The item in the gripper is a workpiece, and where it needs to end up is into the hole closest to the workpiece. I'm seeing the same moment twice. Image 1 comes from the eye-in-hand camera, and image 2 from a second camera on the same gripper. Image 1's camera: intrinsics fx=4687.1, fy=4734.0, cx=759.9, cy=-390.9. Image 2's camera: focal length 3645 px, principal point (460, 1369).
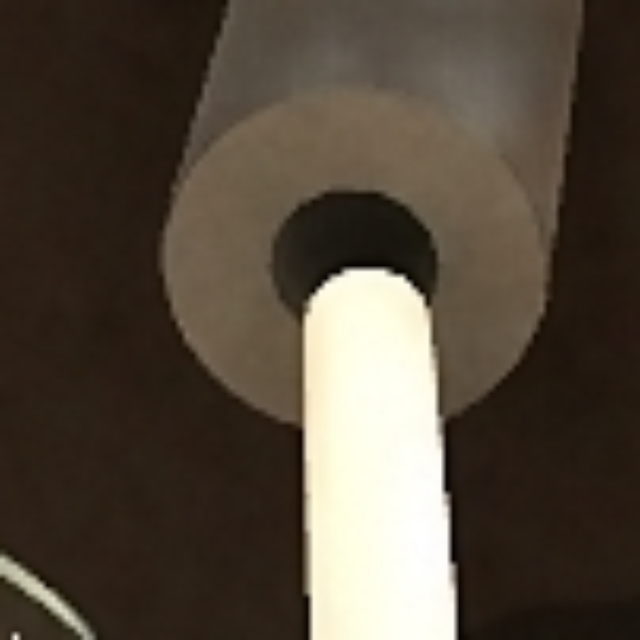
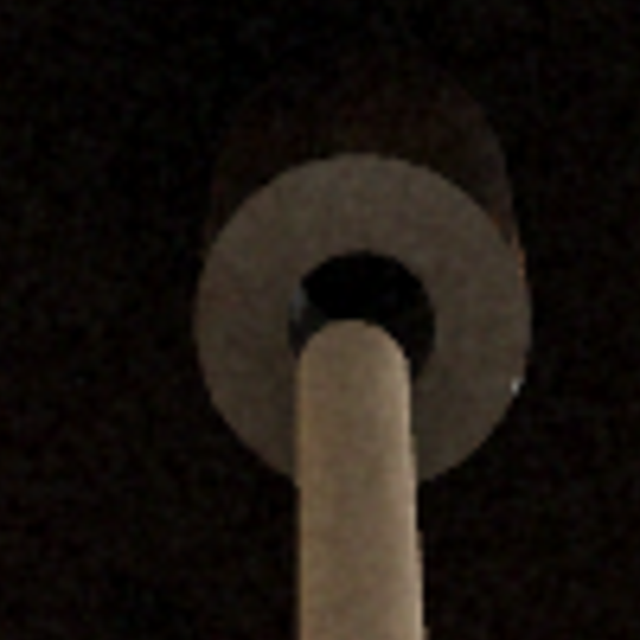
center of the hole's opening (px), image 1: (354, 266)
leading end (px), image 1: (366, 326)
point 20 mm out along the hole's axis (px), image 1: (322, 420)
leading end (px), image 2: (351, 372)
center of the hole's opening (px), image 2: (361, 327)
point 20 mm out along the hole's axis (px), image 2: (361, 393)
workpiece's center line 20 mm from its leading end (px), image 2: (355, 485)
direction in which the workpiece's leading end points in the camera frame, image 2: [-0.04, -0.60, 0.80]
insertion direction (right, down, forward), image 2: [-0.02, -0.48, 0.88]
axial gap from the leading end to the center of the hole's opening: 0.0082 m
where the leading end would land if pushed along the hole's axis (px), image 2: (352, 346)
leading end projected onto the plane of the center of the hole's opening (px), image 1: (378, 265)

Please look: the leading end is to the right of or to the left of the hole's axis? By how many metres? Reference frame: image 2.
0.0007 m left

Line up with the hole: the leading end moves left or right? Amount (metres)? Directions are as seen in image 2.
0.0007 m right

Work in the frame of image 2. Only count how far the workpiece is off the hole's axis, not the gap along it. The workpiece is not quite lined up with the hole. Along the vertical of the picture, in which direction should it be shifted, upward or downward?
Upward

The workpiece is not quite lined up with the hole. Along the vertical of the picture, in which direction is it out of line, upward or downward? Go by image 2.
Downward

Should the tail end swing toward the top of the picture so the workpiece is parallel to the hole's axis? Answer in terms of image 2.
yes

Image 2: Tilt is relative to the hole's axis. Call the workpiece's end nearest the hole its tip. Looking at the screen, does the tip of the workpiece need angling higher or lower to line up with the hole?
Lower

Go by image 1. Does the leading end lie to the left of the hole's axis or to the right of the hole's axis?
right

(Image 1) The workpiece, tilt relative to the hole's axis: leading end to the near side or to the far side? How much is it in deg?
6° to the far side

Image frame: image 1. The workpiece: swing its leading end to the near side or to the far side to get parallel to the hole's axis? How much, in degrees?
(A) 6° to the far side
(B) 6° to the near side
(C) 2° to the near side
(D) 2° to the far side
B

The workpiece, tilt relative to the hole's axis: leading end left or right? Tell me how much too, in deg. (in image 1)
6° left

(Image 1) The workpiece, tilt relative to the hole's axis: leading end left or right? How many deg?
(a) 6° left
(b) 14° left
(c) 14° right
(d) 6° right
a
